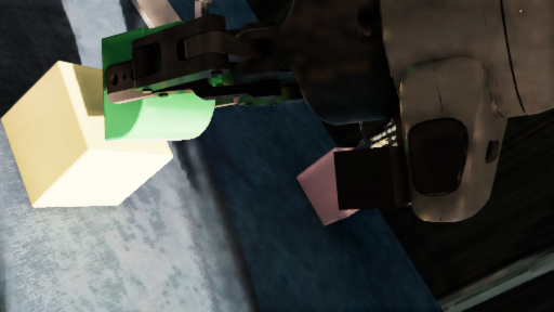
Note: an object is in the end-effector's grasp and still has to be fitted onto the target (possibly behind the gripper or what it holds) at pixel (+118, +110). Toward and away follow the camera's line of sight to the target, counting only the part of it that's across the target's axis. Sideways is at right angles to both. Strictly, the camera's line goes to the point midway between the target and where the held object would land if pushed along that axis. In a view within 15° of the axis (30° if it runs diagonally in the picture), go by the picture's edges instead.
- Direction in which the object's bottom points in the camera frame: [-0.85, 0.07, 0.52]

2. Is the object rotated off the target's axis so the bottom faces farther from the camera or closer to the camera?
Farther

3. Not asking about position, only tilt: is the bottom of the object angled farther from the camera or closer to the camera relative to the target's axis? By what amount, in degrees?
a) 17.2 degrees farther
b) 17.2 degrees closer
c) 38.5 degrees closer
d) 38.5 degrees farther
a
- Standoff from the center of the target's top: 24.5 mm

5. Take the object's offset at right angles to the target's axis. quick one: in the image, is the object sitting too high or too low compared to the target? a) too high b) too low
b

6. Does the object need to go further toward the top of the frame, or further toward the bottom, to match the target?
Further toward the top
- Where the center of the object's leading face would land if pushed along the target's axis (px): (119, 114)
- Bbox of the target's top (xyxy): [54, 58, 174, 157]

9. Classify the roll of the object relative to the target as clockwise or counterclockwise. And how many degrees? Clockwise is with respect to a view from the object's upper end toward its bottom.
Counterclockwise, 4.1 degrees

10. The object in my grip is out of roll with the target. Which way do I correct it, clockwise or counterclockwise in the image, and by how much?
Clockwise, by 4.1°.

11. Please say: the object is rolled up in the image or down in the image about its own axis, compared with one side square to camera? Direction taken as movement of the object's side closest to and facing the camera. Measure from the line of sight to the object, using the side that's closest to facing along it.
Up

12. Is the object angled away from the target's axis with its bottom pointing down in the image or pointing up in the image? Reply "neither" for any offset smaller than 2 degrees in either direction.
Up

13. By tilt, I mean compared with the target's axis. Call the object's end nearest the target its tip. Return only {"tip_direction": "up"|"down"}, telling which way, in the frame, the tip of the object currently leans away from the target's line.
{"tip_direction": "up"}
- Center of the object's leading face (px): (141, 93)
